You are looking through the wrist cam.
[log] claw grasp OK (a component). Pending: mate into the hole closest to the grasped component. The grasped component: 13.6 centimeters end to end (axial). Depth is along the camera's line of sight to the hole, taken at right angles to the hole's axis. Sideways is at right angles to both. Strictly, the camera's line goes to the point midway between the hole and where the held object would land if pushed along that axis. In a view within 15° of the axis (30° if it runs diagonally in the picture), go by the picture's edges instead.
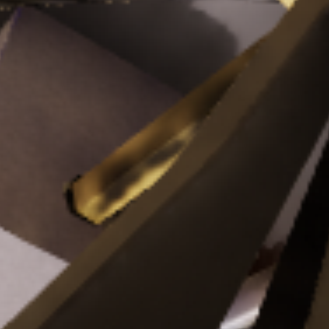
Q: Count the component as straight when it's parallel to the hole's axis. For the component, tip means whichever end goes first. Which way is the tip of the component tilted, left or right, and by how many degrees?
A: Left, 8 degrees

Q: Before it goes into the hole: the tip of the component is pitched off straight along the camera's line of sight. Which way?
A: Away from the lens

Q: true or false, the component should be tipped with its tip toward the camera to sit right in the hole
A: true
